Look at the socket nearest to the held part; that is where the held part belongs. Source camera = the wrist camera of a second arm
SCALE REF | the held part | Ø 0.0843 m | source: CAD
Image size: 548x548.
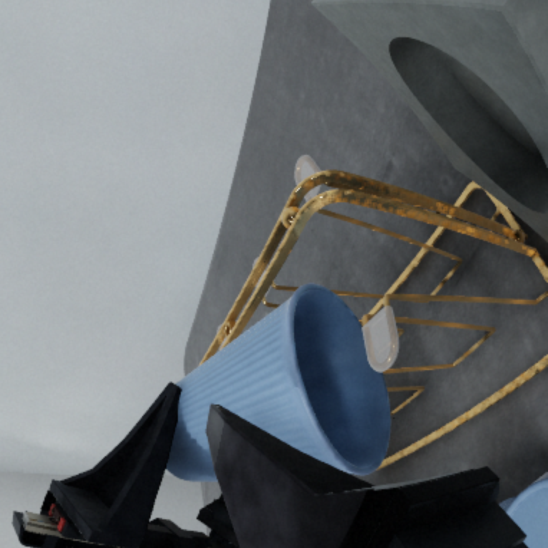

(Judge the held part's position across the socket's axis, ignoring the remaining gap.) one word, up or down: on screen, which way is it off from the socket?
down
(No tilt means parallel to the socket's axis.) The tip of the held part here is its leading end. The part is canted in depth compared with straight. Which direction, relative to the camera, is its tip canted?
Toward the camera
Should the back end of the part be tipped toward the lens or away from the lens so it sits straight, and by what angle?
Toward the lens, 11°
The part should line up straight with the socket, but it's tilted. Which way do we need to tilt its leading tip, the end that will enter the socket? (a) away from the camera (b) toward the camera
a
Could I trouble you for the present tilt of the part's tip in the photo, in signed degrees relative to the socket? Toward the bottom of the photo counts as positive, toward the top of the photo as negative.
+12°
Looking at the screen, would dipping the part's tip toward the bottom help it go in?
No
